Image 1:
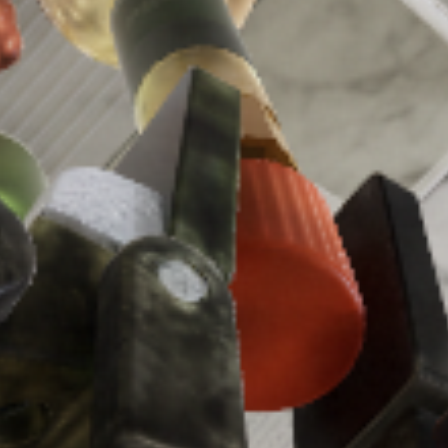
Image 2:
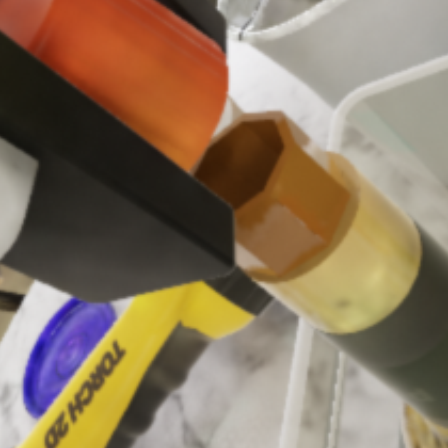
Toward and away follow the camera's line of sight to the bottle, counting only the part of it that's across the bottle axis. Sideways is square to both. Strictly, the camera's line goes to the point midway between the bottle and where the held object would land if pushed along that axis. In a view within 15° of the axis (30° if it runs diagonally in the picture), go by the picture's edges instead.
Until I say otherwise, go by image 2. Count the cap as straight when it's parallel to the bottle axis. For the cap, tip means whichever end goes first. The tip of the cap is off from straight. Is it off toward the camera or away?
away
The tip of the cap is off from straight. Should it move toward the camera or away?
toward
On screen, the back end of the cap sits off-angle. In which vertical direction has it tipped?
Down
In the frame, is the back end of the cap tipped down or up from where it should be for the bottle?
down
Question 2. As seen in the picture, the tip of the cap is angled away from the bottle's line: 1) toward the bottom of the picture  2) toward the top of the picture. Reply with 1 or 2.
2
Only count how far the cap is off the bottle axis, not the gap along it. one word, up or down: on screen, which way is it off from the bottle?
down
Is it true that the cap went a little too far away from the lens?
No
